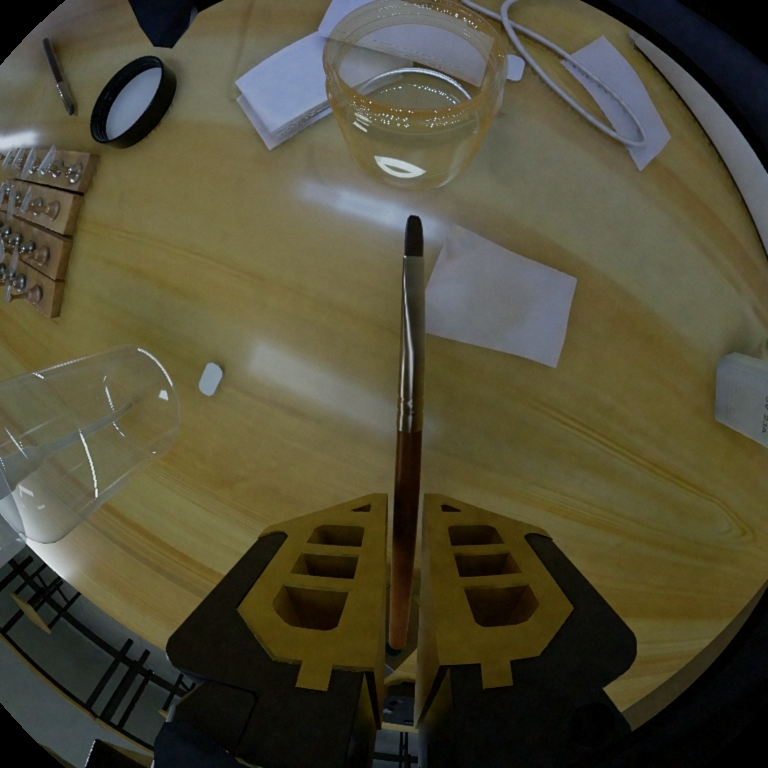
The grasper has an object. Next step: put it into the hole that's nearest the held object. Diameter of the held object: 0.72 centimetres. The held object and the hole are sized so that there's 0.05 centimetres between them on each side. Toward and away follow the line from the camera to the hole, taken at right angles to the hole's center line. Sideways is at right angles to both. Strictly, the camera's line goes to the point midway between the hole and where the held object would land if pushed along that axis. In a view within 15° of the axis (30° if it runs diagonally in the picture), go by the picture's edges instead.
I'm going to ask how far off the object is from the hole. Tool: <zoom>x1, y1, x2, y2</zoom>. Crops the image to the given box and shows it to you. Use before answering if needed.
<zoom>360, 590, 460, 690</zoom>
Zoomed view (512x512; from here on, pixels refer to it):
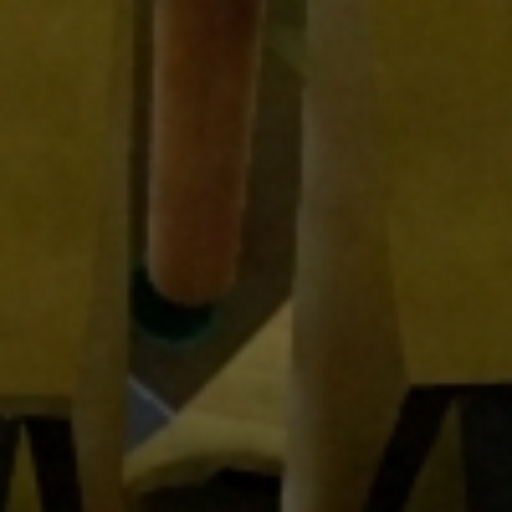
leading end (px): (191,278)
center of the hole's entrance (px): (168,300)
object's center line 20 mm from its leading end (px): (199,169)
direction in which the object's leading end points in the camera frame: [0.00, 0.94, 0.35]
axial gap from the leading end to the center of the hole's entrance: 4.7 mm
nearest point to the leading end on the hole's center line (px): (193,277)
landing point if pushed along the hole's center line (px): (166,301)
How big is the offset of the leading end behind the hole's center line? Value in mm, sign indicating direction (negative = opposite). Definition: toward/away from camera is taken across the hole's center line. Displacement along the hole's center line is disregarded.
-0.2
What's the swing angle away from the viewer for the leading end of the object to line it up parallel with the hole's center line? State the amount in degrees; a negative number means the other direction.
-19
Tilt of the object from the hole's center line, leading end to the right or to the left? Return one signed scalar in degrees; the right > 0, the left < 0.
+17
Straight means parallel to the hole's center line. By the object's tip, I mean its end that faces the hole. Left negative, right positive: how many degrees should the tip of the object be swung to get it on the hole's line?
-17°
